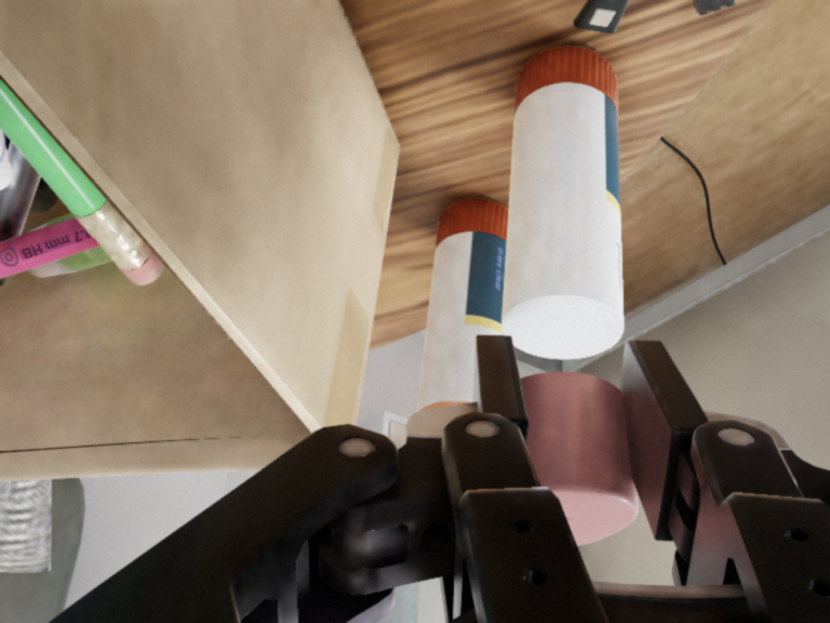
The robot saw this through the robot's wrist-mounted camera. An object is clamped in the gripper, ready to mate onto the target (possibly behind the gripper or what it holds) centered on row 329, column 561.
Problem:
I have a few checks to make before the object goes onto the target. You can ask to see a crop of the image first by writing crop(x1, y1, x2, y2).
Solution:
crop(340, 180, 740, 580)
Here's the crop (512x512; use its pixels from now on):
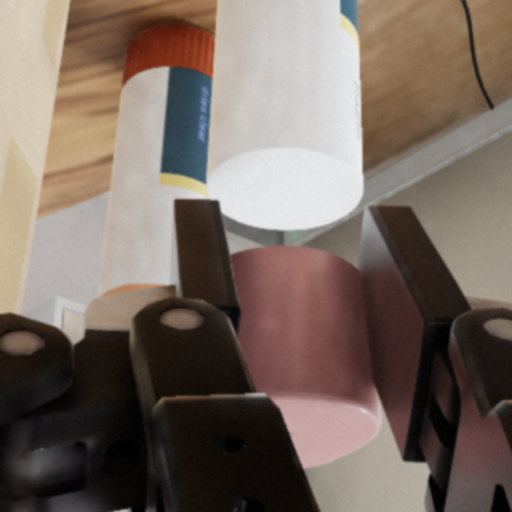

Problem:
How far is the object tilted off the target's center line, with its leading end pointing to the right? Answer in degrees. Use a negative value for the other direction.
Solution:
-3

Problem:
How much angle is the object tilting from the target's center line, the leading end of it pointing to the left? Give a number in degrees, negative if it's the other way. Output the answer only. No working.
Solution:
+3

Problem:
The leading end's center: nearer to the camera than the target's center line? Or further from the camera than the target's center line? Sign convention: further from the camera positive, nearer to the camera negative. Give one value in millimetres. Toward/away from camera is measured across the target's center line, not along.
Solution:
-3

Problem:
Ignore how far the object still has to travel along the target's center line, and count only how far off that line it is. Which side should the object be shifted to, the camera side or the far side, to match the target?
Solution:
The far side, 3 mm.

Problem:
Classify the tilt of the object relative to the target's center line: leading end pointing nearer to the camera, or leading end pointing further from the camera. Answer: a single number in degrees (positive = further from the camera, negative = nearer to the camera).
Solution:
+4

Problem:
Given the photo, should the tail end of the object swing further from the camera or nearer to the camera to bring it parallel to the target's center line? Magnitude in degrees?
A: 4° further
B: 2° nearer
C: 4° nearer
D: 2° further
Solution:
A

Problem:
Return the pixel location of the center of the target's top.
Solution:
[283, 191]

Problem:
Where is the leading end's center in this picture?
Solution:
[280, 292]

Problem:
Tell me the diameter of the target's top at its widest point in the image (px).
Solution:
156 px

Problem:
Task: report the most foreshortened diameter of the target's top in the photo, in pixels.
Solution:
83 px

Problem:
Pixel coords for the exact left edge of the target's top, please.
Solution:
[205, 190]

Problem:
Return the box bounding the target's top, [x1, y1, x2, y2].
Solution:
[206, 147, 362, 231]

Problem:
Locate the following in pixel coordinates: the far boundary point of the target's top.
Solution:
[282, 231]

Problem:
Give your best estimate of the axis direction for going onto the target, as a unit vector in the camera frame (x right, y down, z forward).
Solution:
[0.11, -0.83, 0.54]

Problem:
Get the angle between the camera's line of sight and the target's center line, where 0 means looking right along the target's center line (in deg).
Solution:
58°

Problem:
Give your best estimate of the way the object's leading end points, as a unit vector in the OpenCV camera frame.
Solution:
[0.07, -0.79, 0.61]

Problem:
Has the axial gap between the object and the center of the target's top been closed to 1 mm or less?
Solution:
no

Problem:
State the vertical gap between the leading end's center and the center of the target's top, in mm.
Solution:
21 mm

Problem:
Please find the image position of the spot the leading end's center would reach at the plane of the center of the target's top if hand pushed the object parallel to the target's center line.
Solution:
[282, 183]
